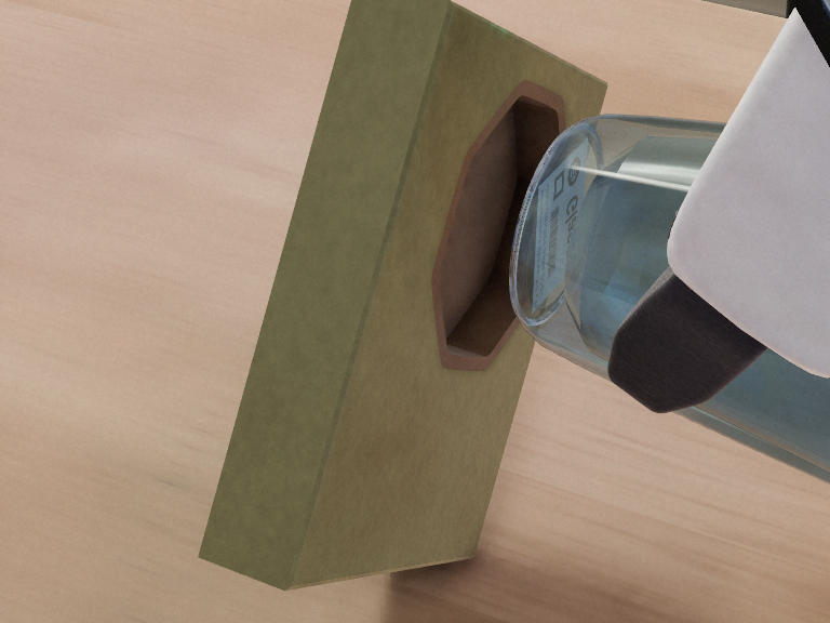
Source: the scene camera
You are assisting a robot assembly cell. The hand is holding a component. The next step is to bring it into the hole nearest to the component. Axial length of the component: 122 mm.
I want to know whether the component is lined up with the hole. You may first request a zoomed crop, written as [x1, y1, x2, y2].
[310, 30, 780, 500]
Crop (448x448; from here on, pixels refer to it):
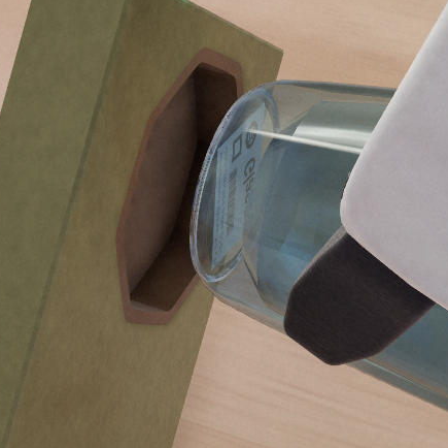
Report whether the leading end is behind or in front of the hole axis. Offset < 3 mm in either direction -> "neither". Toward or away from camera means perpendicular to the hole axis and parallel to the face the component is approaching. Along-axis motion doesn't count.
Behind
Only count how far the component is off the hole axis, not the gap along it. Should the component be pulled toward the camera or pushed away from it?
pulled
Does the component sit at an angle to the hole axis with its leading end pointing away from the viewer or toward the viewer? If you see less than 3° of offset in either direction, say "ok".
ok
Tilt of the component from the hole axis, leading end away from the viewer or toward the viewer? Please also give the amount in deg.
Toward, 1°
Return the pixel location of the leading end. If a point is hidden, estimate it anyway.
(232, 184)
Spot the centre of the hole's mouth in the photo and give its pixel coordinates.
(184, 190)
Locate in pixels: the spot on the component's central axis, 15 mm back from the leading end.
(291, 201)
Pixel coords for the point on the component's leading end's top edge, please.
(260, 86)
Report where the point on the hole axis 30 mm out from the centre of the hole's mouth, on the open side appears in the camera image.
(307, 225)
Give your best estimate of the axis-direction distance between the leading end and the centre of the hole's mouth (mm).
2.6 mm
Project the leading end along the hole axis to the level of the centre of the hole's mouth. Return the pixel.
(222, 181)
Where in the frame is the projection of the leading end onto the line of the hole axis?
(195, 193)
